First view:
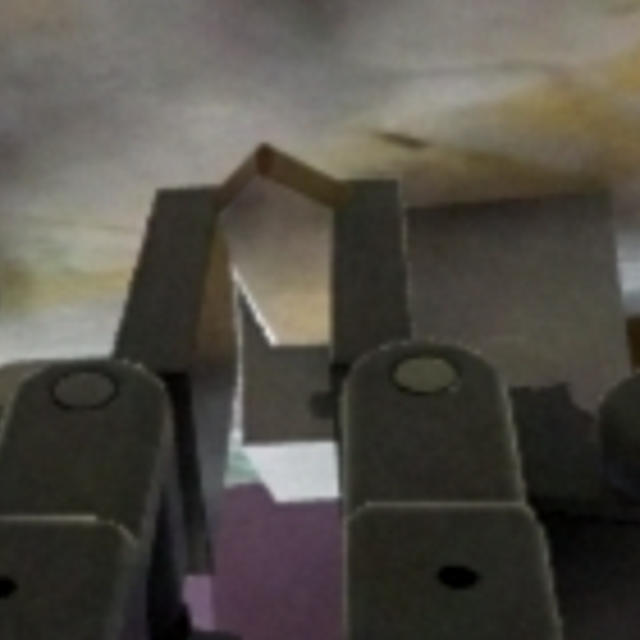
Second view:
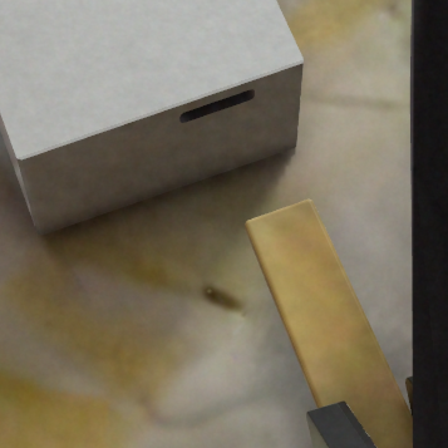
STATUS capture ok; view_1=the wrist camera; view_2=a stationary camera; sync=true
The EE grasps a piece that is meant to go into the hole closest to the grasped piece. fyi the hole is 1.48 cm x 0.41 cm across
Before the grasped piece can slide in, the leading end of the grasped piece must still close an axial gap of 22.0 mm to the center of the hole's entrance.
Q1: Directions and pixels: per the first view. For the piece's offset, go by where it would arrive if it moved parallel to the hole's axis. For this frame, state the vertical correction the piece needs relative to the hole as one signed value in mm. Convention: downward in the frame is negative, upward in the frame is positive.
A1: -4.6 mm
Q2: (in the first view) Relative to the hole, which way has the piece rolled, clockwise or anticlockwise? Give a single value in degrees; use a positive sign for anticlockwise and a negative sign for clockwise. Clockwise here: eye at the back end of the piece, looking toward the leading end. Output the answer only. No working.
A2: -1
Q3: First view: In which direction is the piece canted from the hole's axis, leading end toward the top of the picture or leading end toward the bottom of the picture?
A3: Up
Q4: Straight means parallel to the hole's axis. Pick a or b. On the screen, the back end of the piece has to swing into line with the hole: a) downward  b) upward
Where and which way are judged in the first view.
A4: b
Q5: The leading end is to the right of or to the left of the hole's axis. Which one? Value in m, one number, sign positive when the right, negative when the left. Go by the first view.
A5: -0.0036
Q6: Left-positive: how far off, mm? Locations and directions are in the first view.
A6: 3.6 mm
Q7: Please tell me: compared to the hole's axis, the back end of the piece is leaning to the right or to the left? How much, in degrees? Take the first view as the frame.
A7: Right, 1°
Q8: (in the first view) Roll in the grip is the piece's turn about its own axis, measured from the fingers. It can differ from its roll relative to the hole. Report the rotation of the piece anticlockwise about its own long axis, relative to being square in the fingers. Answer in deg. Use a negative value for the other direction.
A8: 0
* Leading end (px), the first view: (321,332)
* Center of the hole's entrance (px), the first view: (360,403)
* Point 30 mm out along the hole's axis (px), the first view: (344,349)
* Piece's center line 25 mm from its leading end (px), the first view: (306,288)
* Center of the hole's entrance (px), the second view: (217,106)
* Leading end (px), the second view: (277,211)
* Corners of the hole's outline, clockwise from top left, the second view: (179,114), (254,88), (254,98), (180,124)
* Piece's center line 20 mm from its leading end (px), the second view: (317,304)
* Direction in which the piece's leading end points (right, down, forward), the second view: [-0.29, -0.83, 0.47]
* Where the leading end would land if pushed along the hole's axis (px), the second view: (234,112)
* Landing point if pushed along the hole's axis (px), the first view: (335,373)
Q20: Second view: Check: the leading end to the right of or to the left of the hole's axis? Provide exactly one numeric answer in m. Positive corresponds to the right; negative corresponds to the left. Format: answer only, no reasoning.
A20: 0.0024
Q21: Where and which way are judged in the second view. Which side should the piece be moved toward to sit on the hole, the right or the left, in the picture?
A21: left
